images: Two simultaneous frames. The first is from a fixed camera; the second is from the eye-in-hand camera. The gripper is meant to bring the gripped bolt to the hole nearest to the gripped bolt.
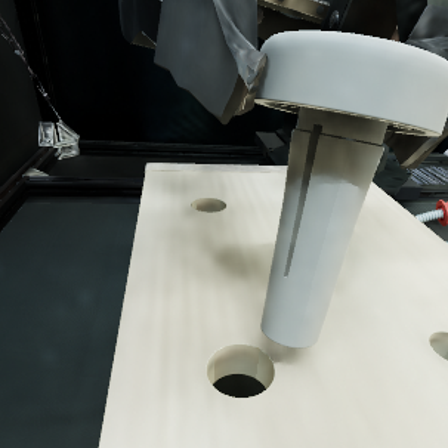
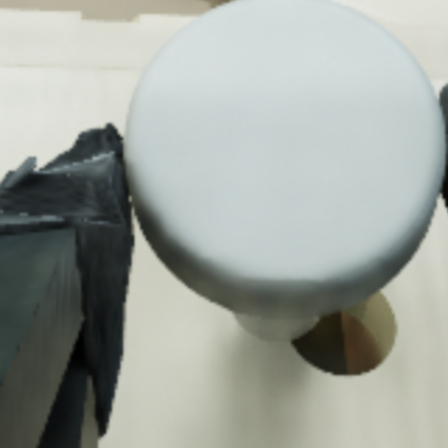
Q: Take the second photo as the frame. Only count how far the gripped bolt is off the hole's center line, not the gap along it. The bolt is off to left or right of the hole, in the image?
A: Left
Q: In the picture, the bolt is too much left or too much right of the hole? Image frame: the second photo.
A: Too much left
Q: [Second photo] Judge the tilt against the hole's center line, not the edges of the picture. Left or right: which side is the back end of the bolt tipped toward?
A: Left
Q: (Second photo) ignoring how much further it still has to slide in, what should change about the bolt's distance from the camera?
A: make it farther
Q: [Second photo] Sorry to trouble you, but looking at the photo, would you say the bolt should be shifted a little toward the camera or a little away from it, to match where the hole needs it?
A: away
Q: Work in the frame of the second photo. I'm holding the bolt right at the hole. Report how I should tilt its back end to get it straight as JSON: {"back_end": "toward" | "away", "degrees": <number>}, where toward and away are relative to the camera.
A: {"back_end": "away", "degrees": 13}
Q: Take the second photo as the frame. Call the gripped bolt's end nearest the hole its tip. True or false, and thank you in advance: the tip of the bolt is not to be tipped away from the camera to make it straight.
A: True
